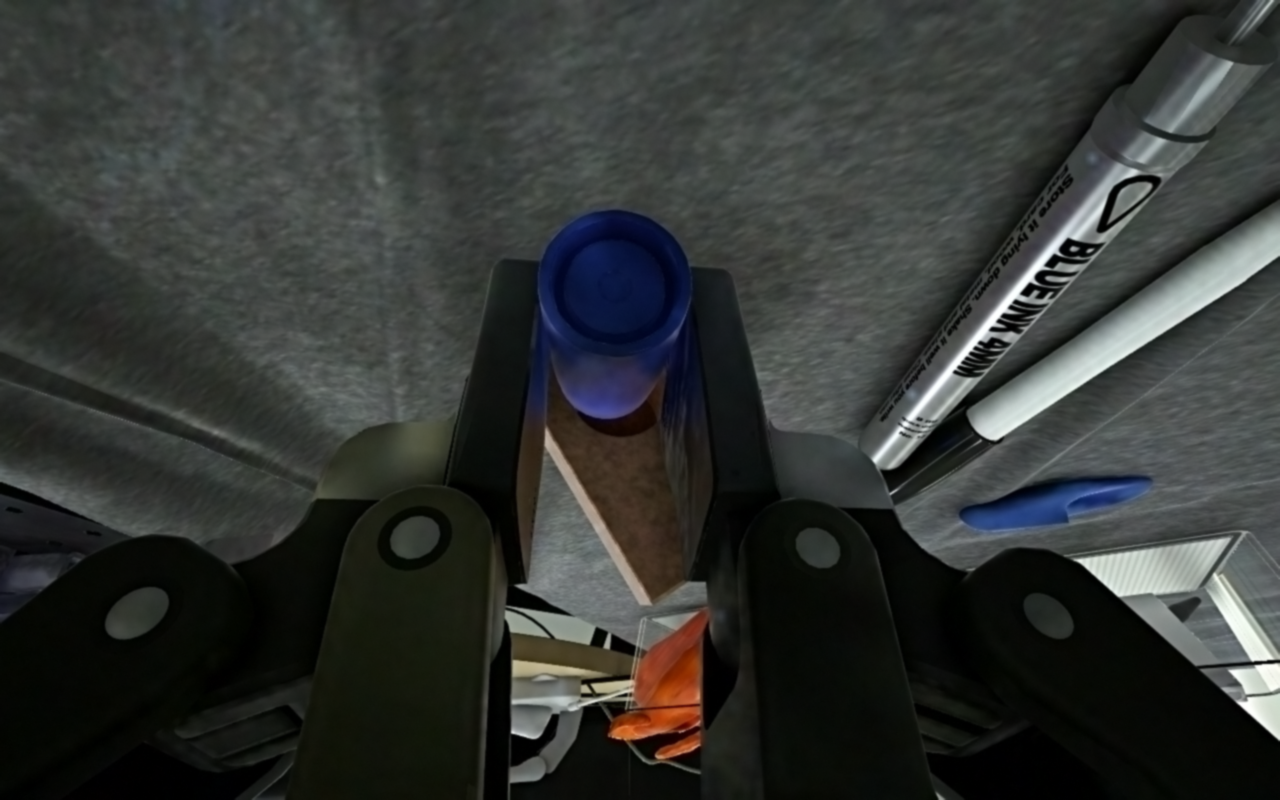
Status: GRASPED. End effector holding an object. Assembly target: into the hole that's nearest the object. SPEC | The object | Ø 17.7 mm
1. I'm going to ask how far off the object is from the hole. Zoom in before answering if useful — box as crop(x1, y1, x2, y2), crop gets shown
crop(420, 60, 870, 510)
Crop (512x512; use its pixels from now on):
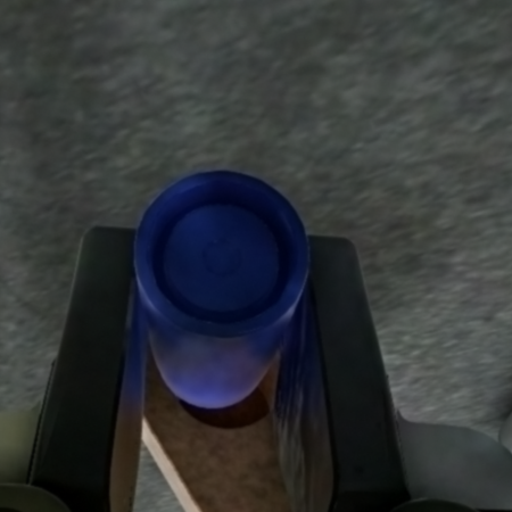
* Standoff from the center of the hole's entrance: 8 mm
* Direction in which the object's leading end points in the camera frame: [-0.07, 0.16, 0.98]
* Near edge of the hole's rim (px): (224, 428)
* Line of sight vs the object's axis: 12°
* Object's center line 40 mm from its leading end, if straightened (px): (218, 218)
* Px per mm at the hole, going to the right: 5.9
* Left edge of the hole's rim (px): (170, 367)

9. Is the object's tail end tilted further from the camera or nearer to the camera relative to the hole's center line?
Nearer

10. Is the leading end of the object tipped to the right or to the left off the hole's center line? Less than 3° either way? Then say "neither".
neither

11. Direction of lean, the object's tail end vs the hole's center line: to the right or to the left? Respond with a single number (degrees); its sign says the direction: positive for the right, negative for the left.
1
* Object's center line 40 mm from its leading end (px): (220, 272)
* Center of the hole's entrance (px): (228, 372)
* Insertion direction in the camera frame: [-0.07, 0.31, 0.95]
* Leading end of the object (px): (212, 354)
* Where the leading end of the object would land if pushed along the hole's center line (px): (211, 372)
